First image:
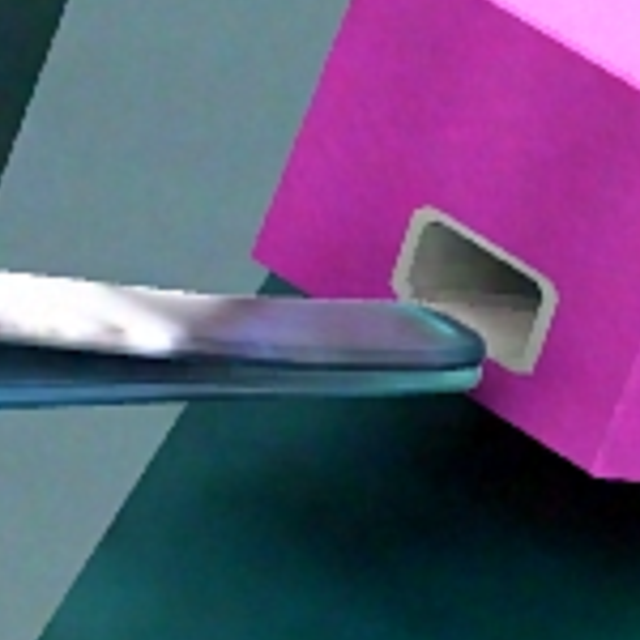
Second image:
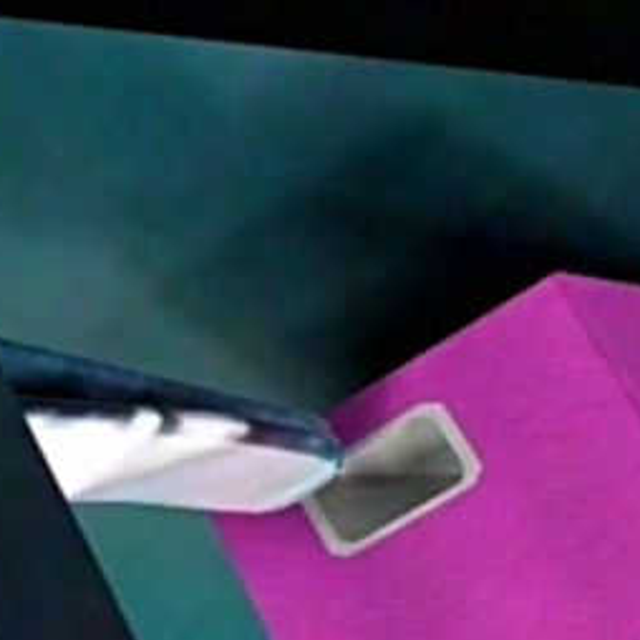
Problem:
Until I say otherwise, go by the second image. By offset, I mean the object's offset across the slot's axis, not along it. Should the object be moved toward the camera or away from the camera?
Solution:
toward the camera

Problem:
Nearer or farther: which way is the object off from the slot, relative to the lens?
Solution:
Farther

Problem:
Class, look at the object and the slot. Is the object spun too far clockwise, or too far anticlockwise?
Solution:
anticlockwise

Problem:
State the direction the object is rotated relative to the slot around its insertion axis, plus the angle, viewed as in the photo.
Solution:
counterclockwise, 3°

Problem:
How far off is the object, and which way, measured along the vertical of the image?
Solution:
1 mm toward the top

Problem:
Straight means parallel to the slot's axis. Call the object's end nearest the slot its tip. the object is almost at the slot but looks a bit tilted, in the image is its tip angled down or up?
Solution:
its tip is angled down.
